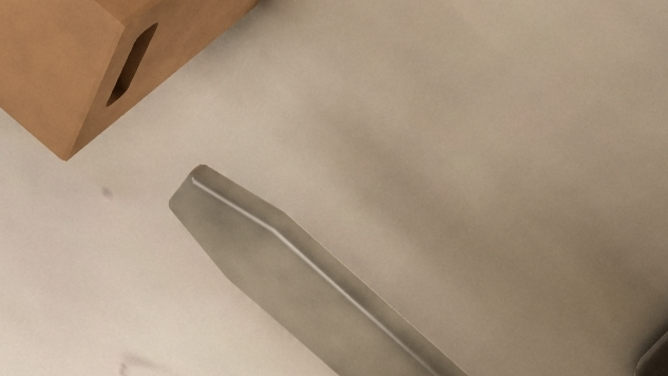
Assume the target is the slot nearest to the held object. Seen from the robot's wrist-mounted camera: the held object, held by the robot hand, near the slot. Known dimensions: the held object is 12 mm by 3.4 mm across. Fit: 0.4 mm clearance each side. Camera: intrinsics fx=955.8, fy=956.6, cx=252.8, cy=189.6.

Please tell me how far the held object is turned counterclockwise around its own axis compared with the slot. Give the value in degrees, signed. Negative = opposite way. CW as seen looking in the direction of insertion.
-4
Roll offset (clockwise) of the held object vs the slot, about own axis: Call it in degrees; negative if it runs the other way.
4
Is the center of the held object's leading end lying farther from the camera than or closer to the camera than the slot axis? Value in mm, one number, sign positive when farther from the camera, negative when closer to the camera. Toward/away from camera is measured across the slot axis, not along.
3
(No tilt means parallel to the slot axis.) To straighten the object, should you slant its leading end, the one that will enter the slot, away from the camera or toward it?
away
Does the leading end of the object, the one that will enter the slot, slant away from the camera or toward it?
toward
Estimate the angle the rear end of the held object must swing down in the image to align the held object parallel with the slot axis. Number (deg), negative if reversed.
-1
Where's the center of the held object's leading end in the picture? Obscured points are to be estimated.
(182, 182)
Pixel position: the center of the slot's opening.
(131, 66)
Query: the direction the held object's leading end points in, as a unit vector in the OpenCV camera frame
[-0.75, -0.66, 0.00]
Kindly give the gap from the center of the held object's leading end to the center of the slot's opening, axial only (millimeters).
12
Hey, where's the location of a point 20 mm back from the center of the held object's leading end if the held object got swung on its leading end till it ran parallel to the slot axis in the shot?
(320, 300)
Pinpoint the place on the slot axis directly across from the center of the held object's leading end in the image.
(216, 137)
